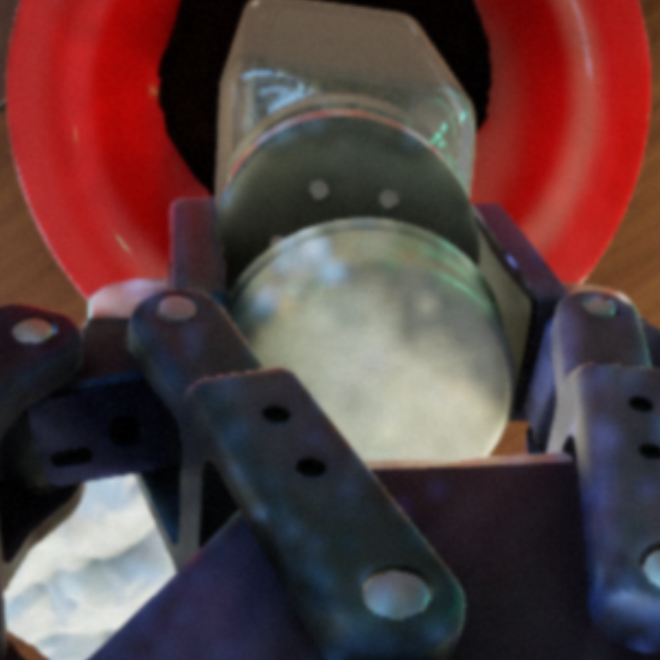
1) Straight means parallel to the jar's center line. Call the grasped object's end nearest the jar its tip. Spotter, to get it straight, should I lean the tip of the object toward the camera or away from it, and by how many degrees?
Away from the camera, 7°
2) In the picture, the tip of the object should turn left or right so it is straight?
right
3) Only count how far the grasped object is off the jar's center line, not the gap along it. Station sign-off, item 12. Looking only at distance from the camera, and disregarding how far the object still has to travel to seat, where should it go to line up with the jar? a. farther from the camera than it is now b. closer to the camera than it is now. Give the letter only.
b
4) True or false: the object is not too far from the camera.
False
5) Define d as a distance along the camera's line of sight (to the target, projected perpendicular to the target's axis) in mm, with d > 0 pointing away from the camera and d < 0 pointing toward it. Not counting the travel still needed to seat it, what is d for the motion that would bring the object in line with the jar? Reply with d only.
-15
